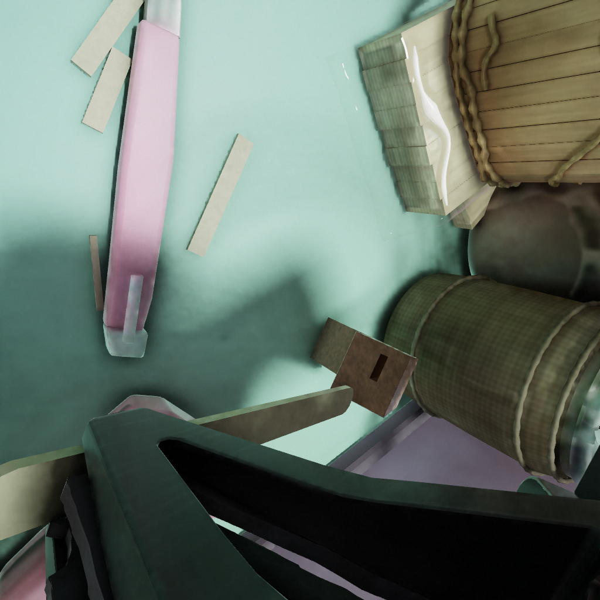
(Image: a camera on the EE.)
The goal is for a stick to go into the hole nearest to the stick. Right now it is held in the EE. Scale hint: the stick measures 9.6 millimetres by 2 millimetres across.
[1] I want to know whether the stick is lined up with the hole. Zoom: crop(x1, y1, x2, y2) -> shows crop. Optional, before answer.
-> crop(260, 330, 410, 480)
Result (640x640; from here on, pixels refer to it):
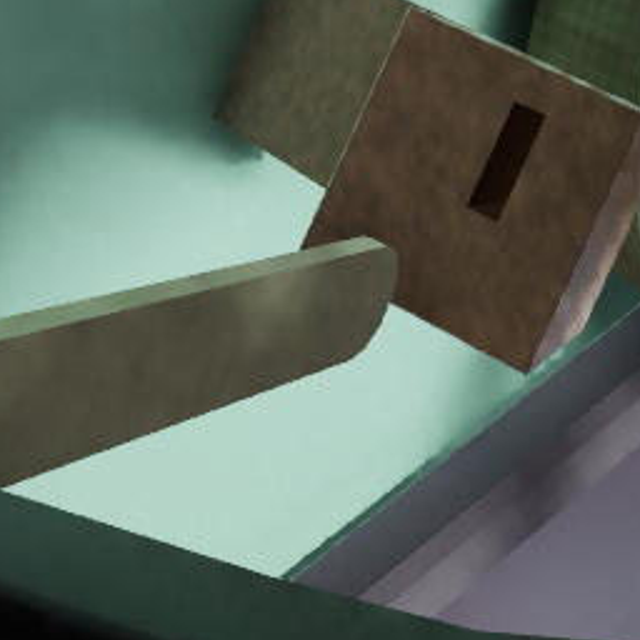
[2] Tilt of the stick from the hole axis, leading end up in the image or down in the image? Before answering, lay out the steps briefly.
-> Leading end at x=382, y=290
50 mm back along its center line: x=35, y=394
If it were straight, that would be at x=188, y=351
The difference has a component of 51.0 px down in the image
At about 18.44 px/mm, that's 51.0 / 18.44 = 2.8 mm
Its back end leans asin(2.8 / 50) = 3° that way, so its leading end points up in the image
=> Up
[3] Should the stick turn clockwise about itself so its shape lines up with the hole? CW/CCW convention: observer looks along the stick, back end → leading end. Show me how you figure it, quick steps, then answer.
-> Across its leading end, its midline runs from x=370, y=328 to x=394, y=253
Matched to the hole, that would run from x=367, y=326 to x=397, y=254
So it's rolled about 5° counterclockwise
=> Yes
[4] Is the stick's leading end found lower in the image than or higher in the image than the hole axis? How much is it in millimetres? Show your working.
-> Leading end at x=382, y=290, hole at x=506, y=161
Gap along the axis ≈ 21.4 mm
Pushed straight in, it lands at x=431, y=275
Its miss has a component of 115.0 px down in the image
Scale that way ≈ 11.05 px/mm
Offset = 115.0 / 11.05 = 10.4 mm
=> Lower, 10.4 mm
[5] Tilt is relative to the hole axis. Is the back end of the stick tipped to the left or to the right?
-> left
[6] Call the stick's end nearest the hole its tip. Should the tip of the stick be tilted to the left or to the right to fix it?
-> The tip should be tilted to the left.
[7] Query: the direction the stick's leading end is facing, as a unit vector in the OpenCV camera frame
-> [0.50, 0.09, 0.86]
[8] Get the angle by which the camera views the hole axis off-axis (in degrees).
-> 8 degrees
